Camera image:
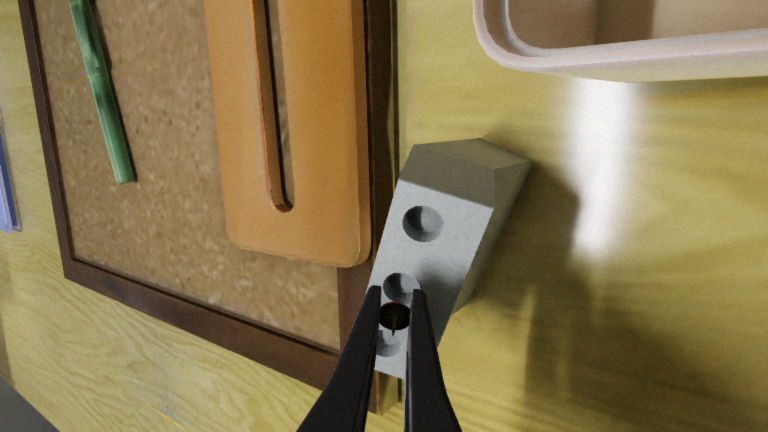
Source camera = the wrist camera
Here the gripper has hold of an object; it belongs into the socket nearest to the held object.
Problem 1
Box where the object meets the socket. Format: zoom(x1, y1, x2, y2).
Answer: zoom(350, 240, 450, 340)
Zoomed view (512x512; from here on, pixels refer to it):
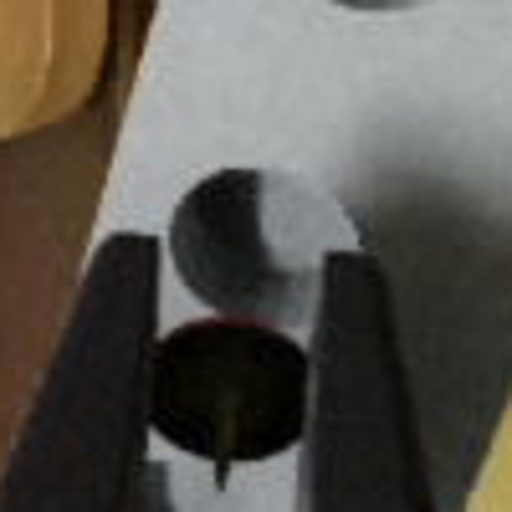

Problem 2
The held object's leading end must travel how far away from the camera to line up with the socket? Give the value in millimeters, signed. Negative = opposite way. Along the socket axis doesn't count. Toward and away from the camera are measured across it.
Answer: -0.3

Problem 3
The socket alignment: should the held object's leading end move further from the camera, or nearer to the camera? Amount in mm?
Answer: nearer, 0.3 mm

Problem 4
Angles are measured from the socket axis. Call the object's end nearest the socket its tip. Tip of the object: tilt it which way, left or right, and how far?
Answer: 7° to the right

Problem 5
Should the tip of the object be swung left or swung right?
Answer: It should be swung right.

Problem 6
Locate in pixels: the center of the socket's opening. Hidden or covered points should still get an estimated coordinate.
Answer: (264, 249)

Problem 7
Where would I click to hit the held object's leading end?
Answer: (231, 366)

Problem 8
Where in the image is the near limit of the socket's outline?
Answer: (285, 171)

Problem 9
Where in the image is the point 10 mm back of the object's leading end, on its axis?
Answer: (220, 483)

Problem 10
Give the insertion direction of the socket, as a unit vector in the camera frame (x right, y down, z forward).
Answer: [0.20, -0.45, 0.87]

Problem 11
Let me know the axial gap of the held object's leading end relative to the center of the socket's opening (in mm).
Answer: 11.5 mm

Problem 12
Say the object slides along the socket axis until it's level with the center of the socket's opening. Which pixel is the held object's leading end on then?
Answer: (262, 253)

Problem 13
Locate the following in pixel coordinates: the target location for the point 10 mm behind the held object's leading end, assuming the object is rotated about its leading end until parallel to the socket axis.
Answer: (200, 477)
